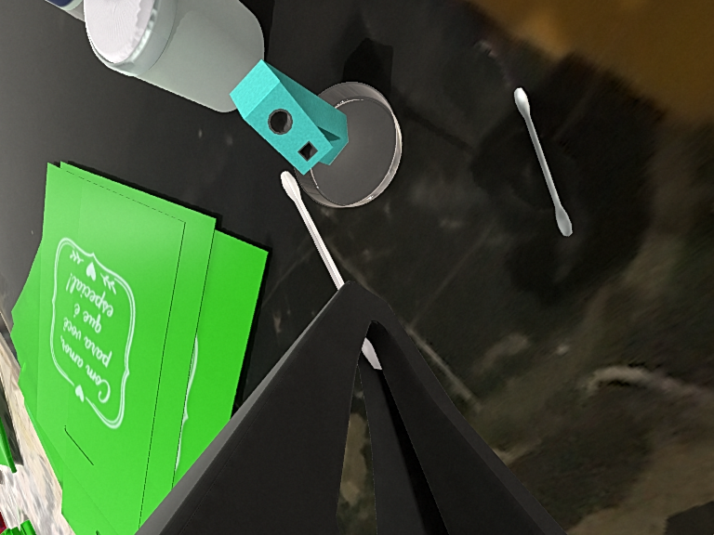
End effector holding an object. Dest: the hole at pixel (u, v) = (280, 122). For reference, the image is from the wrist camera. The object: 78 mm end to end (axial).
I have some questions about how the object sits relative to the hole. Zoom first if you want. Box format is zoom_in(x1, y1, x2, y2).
zoom_in(160, 80, 340, 260)
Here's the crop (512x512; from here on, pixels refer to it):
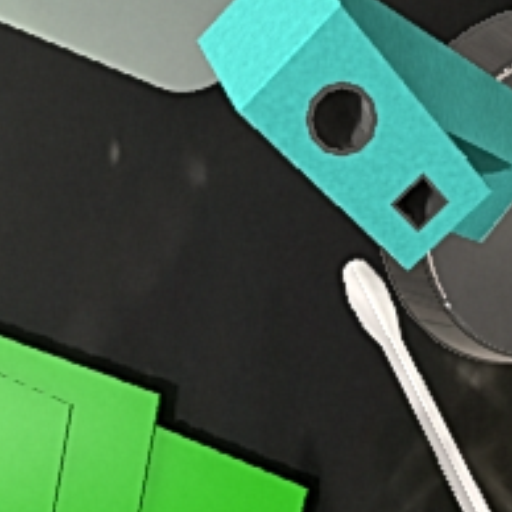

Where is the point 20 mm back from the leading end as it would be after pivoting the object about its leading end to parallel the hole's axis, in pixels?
(408, 357)

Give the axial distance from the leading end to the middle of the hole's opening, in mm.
26.4

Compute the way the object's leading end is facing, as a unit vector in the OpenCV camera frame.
[-0.42, -0.76, 0.50]

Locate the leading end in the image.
(353, 265)

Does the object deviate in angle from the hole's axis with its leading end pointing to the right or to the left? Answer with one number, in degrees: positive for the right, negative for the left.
2.3

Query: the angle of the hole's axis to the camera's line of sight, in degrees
28.8

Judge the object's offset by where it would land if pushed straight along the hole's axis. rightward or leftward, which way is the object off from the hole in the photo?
leftward

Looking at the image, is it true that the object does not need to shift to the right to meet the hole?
No

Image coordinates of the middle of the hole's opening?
(342, 120)

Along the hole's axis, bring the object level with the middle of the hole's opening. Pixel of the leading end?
(295, 168)

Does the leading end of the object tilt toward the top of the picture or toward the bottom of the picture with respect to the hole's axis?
Up

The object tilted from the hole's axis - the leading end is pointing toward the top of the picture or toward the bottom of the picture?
Up

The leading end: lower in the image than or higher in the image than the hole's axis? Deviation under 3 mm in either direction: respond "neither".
Lower

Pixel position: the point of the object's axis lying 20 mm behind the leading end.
(403, 366)

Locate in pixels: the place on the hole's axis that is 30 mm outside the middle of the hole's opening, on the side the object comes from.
(418, 226)
